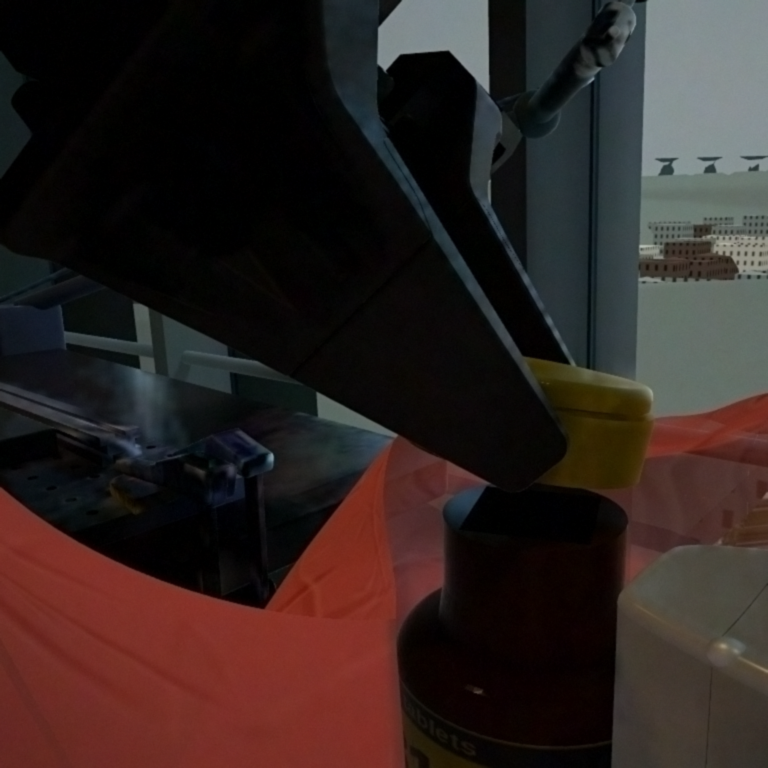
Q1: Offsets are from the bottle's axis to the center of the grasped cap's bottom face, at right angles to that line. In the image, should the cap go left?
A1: No
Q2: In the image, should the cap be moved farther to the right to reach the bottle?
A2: Yes
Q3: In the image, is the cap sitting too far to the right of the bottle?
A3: No
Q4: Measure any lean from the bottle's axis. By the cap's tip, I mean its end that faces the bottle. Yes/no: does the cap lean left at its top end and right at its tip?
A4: no
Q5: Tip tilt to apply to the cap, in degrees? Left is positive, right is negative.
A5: -10°
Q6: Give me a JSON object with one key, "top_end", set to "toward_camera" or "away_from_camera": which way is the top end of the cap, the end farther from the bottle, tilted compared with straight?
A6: {"top_end": "away_from_camera"}
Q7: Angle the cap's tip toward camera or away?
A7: away
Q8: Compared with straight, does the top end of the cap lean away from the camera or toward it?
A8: away
